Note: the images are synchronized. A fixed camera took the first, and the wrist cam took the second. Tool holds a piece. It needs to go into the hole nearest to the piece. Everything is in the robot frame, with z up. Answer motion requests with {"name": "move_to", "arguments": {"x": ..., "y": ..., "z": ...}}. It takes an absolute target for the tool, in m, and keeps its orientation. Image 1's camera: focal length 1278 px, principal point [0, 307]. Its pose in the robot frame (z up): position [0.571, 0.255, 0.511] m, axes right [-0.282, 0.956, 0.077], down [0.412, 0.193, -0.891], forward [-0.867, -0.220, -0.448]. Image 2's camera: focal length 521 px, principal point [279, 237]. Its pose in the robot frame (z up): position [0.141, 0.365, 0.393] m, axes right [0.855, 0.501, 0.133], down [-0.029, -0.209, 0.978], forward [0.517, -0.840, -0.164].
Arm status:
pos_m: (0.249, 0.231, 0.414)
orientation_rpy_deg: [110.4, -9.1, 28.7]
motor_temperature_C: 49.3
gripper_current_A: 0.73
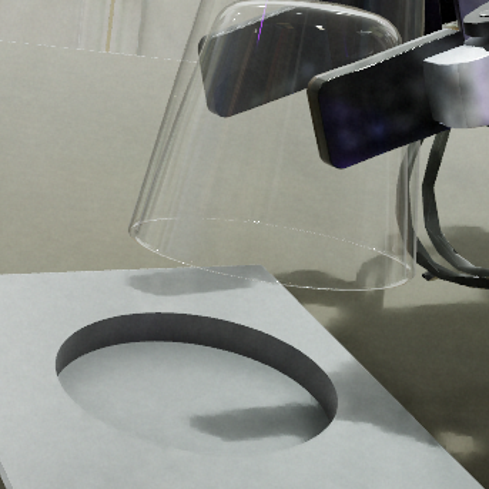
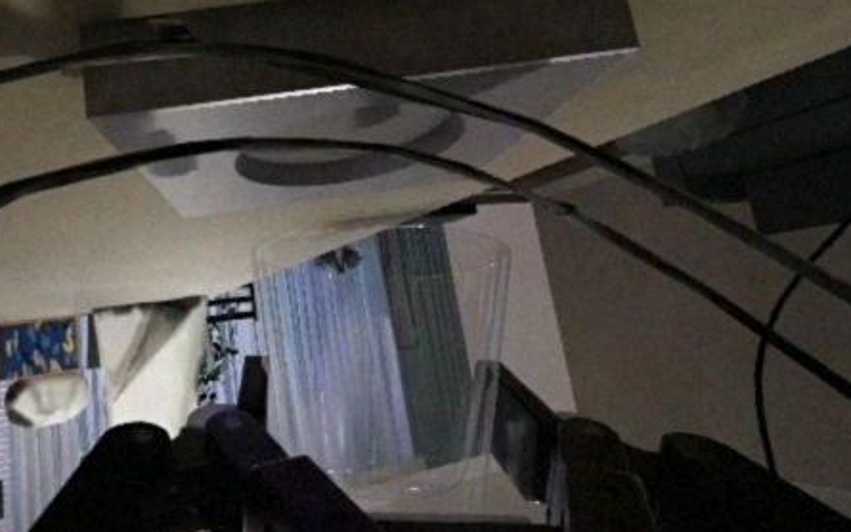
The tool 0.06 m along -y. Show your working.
Now at (0.249, 0.231, 0.414)
Move by (0.000, -0.060, 0.000)
x: 0.249 + 0.000 = 0.249
y: 0.231 - 0.060 = 0.171
z: 0.414 + 0.000 = 0.414
Answer: {"name": "move_to", "arguments": {"x": 0.249, "y": 0.171, "z": 0.414}}
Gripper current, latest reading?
0.73 A
